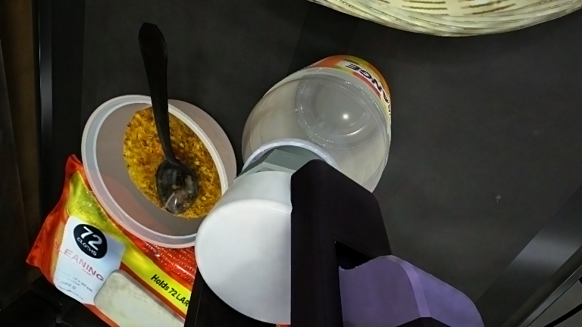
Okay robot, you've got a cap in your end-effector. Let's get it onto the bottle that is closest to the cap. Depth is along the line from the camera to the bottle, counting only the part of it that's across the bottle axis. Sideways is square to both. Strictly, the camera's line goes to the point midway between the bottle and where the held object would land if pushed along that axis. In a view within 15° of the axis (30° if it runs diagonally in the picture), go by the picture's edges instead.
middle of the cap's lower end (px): [281, 231]
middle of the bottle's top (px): [275, 210]
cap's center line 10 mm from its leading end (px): [269, 257]
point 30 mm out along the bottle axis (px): [227, 285]
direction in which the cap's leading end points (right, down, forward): [0.23, -0.41, 0.88]
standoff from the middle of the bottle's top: 9 mm
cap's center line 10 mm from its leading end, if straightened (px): [267, 256]
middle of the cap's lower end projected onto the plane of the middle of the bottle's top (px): [291, 212]
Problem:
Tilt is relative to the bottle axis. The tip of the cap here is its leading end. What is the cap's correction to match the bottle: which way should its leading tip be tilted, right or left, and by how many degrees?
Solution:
Right, 3 degrees
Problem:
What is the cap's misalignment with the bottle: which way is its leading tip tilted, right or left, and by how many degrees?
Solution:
Left, 3 degrees
